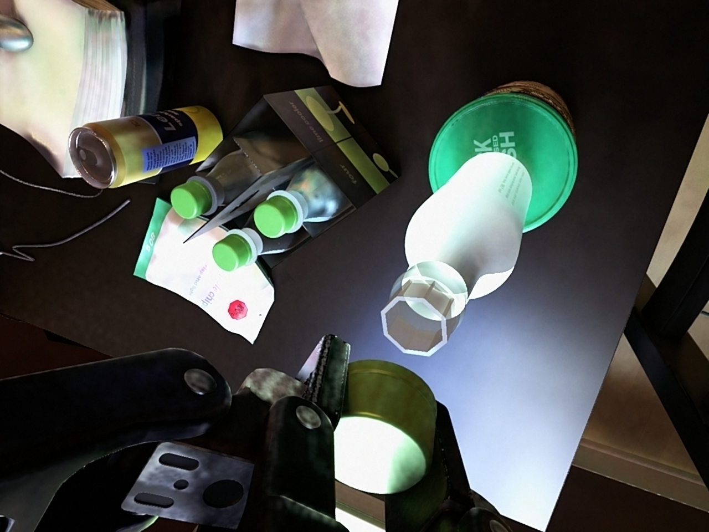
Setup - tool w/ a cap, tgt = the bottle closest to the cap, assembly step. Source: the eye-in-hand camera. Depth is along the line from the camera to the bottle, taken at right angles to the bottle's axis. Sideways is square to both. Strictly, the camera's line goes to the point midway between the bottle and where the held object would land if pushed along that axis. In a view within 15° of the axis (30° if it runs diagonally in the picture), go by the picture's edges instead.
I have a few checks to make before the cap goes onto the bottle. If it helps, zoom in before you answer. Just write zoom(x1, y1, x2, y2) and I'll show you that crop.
zoom(280, 200, 540, 460)
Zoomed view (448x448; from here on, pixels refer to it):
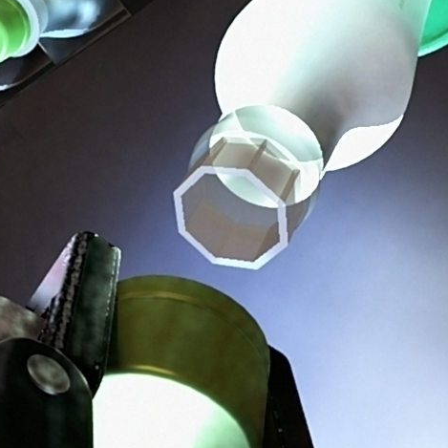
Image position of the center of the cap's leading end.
[173, 346]
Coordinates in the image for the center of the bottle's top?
[229, 218]
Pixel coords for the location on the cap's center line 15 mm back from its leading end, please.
[153, 436]
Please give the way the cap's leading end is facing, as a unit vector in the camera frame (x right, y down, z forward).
[0.22, -0.50, 0.84]
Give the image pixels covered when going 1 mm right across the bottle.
5.6
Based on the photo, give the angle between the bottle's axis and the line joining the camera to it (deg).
37 degrees
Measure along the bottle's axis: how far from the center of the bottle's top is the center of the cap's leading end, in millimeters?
33.4 mm
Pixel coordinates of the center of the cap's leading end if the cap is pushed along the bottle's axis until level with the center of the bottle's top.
[240, 223]
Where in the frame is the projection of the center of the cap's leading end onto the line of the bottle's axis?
[159, 339]
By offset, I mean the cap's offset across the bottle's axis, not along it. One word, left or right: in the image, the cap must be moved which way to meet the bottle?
left
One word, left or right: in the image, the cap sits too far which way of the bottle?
right
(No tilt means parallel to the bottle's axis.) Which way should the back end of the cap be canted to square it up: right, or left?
It should be canted left.
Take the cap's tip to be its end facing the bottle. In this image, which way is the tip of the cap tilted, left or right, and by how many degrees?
Left, 12 degrees
